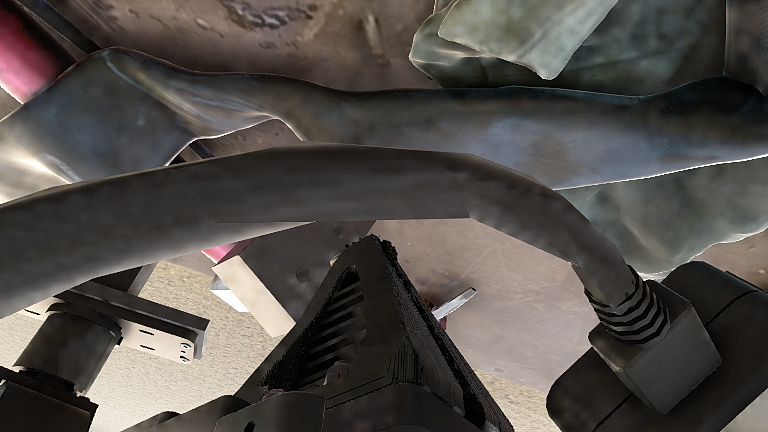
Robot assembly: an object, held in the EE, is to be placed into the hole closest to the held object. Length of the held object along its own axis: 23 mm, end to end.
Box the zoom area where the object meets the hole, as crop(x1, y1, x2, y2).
crop(250, 230, 350, 330)
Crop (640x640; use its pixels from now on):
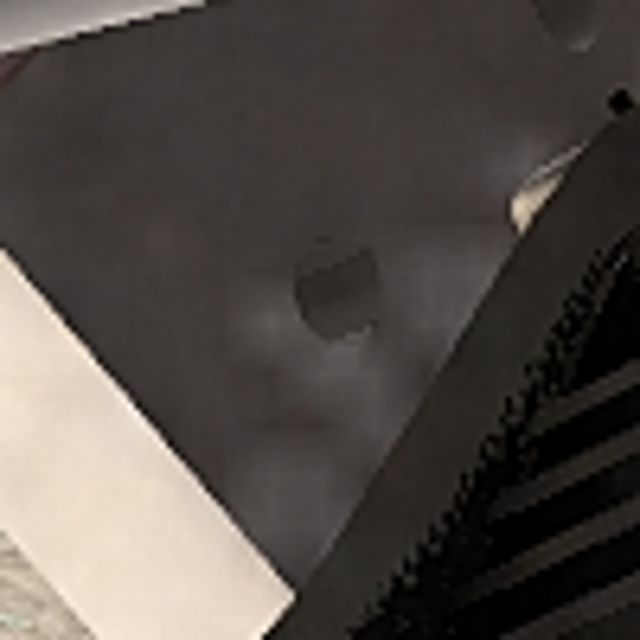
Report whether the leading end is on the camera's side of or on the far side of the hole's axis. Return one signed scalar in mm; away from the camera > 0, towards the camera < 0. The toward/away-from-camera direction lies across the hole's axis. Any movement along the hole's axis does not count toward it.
-2.1
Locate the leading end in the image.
(533, 210)
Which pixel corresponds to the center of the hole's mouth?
(340, 288)
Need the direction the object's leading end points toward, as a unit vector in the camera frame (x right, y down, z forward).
[-0.73, 0.32, 0.60]
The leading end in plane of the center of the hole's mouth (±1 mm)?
no
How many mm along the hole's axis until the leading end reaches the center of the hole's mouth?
20.4 mm
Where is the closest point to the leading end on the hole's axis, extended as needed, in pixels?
(555, 202)
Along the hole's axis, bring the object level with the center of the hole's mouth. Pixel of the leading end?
(318, 297)
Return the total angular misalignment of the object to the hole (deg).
1.5
